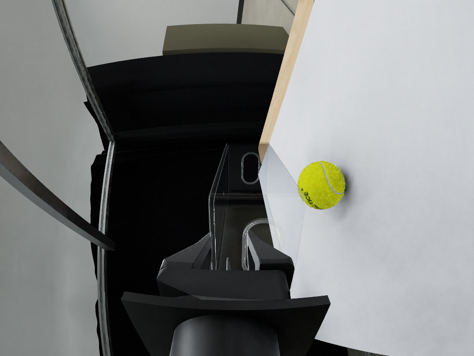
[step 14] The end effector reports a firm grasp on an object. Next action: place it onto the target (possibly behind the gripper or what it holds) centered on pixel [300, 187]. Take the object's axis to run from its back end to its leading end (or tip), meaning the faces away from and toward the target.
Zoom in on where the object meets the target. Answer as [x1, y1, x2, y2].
[190, 90, 410, 310]
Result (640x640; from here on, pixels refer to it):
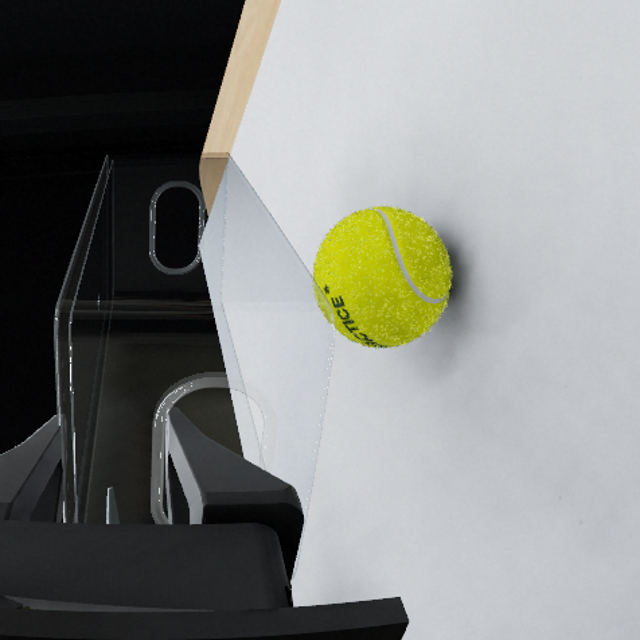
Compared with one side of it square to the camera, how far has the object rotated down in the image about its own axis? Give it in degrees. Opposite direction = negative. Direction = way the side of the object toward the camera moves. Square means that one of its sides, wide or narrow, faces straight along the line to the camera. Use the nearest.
22
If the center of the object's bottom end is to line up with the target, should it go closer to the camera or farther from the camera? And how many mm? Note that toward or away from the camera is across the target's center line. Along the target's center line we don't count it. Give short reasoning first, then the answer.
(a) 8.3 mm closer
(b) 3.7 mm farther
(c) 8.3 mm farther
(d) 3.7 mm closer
Leading end at (254, 304), target at (321, 283)
Gap along the axis ≈ 30.0 mm
Pushed straight on, it lands at (315, 297)
Its miss has a component of 7.3 px farther from the camera
Scale that way ≈ 0.88 px/mm
Offset = 7.3 / 0.88 = 8.3 mm
Answer: a
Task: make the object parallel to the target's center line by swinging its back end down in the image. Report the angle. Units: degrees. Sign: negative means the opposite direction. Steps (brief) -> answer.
Leading end at (254, 304)
50 mm back along its center line: (143, 303)
If it were straight, that would be at (145, 316)
The difference has a component of 12.9 px up in the image
At about 2.27 px/mm, that's 12.9 / 2.27 = 5.7 mm
Its back end leans asin(5.7 / 50) = 7° that way, so its leading end points down in the image
Answer: 7
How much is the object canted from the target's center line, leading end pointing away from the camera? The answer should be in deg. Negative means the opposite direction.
-9
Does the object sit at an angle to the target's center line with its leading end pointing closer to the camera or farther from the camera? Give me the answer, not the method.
Closer
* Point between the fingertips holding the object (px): (116, 428)
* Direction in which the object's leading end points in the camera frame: [1.00, 0.02, -0.01]
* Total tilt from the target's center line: 11 degrees
